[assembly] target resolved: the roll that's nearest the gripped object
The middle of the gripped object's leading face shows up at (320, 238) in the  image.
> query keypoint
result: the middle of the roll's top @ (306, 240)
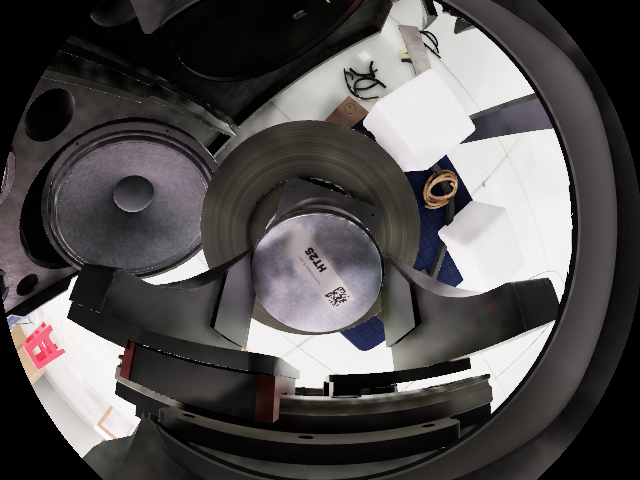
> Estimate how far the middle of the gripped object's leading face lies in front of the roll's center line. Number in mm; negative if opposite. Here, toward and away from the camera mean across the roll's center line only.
7
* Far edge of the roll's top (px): (290, 334)
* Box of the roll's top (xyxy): [199, 120, 420, 335]
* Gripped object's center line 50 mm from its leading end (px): (318, 257)
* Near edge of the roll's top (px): (328, 121)
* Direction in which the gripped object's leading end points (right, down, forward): [0.03, -0.28, 0.96]
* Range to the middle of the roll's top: 21.6 cm
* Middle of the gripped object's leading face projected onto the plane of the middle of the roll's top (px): (320, 236)
